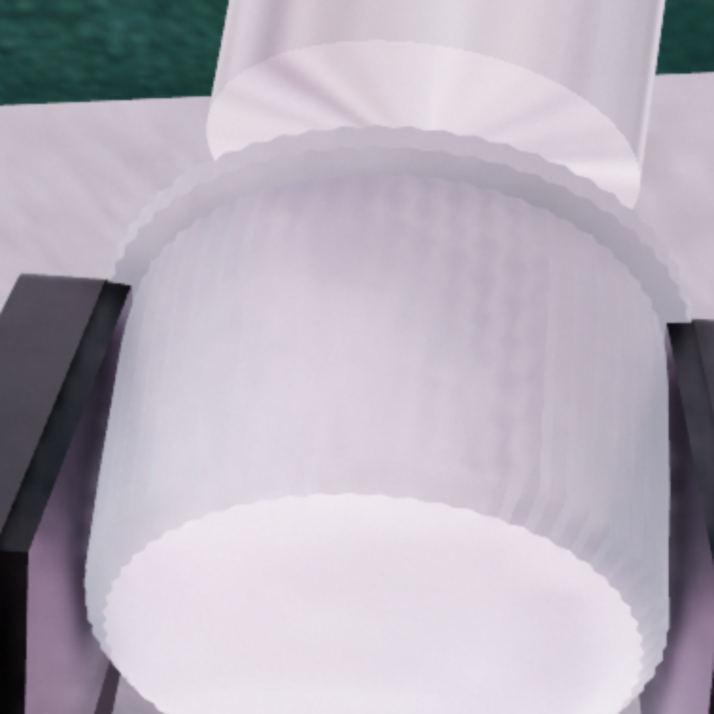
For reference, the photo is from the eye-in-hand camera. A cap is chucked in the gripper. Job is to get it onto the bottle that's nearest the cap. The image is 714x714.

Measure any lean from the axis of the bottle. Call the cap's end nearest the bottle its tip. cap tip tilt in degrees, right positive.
-3
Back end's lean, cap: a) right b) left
a
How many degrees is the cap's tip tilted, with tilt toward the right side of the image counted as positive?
-3°
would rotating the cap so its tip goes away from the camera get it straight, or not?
no
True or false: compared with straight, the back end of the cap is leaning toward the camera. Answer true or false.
true
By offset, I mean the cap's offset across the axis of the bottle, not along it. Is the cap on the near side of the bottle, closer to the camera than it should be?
No
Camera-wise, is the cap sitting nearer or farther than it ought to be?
farther
